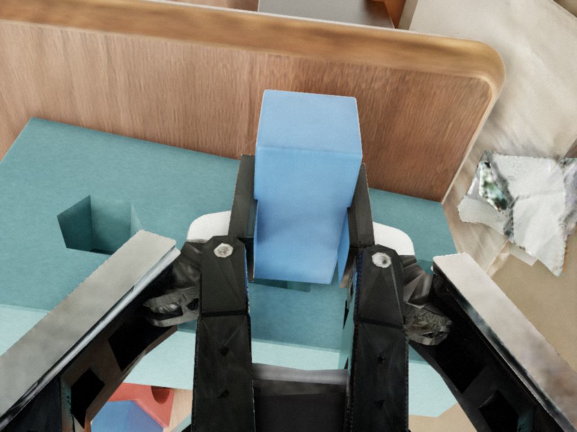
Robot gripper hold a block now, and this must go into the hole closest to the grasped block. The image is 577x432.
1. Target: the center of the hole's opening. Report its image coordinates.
(272, 253)
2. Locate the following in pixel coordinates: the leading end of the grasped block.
(292, 250)
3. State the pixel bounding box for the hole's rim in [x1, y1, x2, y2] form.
[229, 217, 310, 292]
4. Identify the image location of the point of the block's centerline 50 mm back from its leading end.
(305, 146)
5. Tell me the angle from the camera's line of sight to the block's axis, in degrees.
39 deg
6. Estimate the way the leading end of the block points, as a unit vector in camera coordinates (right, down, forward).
[-0.07, 0.69, 0.72]
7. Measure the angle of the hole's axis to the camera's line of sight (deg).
40 deg
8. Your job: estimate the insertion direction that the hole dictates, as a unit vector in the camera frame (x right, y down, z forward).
[-0.26, 0.66, 0.70]
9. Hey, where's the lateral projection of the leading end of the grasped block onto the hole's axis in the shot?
(274, 248)
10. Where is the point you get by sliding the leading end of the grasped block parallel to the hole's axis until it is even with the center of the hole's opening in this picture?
(290, 255)
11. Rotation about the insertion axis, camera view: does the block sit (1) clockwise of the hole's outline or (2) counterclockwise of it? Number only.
1
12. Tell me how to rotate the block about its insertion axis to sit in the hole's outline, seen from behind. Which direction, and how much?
Counterclockwise, 2 degrees
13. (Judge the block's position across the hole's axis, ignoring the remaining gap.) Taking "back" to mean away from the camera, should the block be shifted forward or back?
forward
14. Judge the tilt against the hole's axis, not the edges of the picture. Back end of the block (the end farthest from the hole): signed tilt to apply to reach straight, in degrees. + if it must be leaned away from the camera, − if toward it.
3°
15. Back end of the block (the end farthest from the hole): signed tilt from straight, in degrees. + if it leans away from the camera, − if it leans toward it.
-3°
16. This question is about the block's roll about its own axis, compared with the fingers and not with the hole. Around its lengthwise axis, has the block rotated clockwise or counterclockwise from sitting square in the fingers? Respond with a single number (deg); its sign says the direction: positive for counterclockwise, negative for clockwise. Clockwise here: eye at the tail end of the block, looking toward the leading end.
-1
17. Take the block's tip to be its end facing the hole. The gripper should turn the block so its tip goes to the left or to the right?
So the tip goes to the left.
